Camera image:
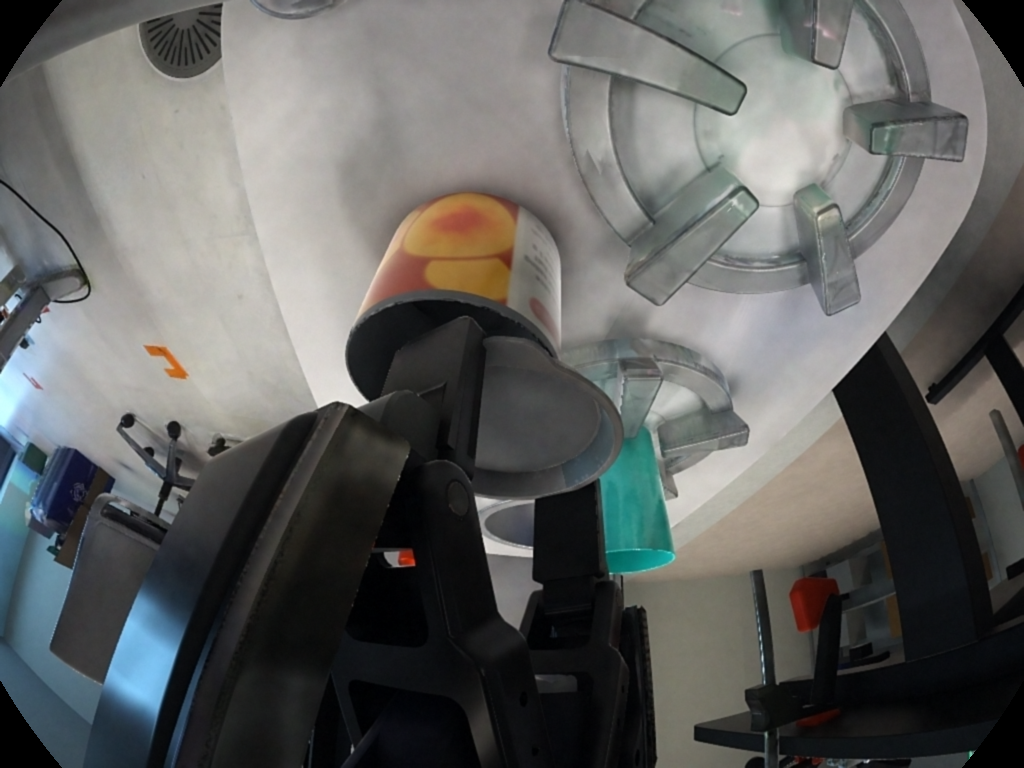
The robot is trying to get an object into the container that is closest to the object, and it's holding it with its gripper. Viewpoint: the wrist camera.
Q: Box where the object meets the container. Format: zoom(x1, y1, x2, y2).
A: zoom(190, 0, 770, 580)
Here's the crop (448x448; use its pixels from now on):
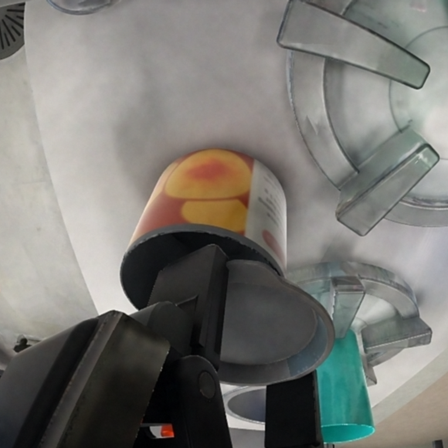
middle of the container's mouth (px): (200, 295)
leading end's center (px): (242, 324)
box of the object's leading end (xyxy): [167, 266, 319, 363]
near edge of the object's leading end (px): (256, 267)
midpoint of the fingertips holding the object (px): (253, 311)
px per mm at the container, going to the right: 2.7
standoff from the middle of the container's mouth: 6.4 mm
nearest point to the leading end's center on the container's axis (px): (197, 309)
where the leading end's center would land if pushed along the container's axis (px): (244, 310)
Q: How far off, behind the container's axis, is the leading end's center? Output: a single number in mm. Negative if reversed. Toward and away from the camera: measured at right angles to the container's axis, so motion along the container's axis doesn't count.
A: 5.3
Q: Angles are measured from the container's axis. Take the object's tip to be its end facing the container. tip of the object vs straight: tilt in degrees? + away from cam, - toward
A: +5°
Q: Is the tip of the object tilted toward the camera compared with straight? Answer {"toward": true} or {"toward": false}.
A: {"toward": false}
